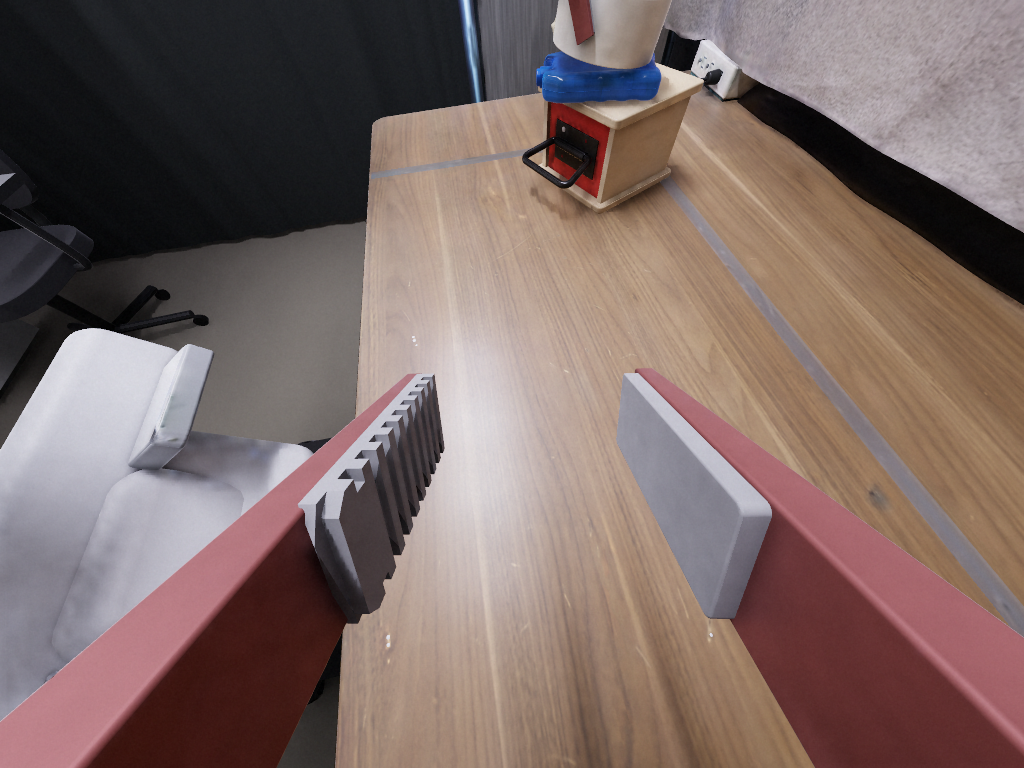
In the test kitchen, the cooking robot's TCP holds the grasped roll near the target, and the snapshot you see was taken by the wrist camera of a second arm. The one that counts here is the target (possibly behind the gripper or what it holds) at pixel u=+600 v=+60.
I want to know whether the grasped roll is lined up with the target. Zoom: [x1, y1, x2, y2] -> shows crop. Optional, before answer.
[500, 0, 740, 240]
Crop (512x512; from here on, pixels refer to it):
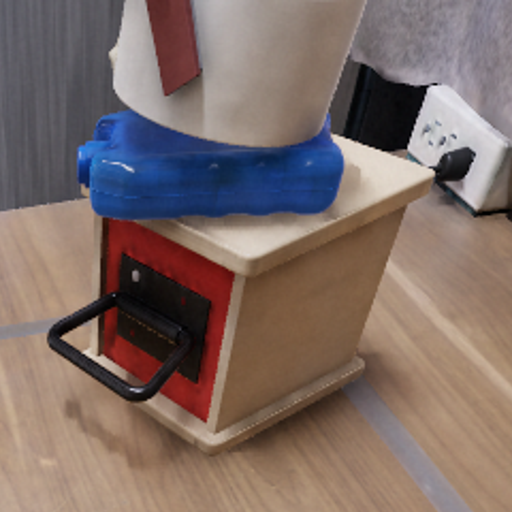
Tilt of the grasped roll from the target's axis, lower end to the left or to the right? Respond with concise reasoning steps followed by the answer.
Lower end at (215, 101)
30 mm back along its center line: (236, 17)
If it were straight, that would be at (227, 16)
The difference has a component of 9.0 px to the right
At about 2.02 px/mm, that's 9.0 / 2.02 = 4.5 mm
Its back end leans asin(4.5 / 30) = 9° that way, so its lower end points to the left
Answer: Left
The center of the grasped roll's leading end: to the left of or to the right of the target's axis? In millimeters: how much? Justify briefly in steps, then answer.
Lower end at (215, 101), target at (214, 129)
Gap along the axis ≈ 9.3 mm
Pushed straight on, it lands at (212, 125)
Its miss has a component of 2.6 px to the left
Scale that way ≈ 1.83 px/mm
Offset = 2.6 / 1.83 = 1.4 mm
Answer: Left, 1.4 mm
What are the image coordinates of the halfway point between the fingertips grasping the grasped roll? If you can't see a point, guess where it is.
(205, 75)
